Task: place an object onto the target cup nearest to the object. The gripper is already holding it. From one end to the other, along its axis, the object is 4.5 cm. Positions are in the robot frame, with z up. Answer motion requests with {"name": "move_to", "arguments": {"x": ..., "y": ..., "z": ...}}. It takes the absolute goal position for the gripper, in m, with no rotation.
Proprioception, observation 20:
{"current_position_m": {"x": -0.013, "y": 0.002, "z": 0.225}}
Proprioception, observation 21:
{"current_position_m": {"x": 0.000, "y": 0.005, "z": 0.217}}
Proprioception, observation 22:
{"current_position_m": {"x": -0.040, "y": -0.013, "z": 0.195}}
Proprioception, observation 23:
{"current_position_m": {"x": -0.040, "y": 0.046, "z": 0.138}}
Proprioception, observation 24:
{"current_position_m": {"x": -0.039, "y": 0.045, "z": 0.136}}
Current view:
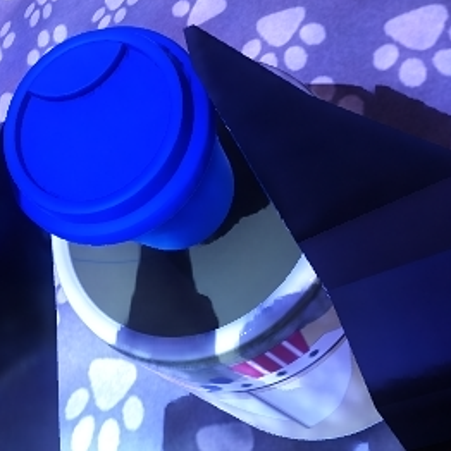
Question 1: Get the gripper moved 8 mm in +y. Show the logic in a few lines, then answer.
Now at {"x": -0.039, "y": 0.045, "z": 0.136}
Move by {"x": 0.000, "y": 0.008, "z": 0.000}
x: -0.039 + 0.000 = -0.039
y: 0.045 + 0.008 = 0.053
z: 0.136 + 0.000 = 0.136
Answer: {"name": "move_to", "arguments": {"x": -0.039, "y": 0.053, "z": 0.136}}
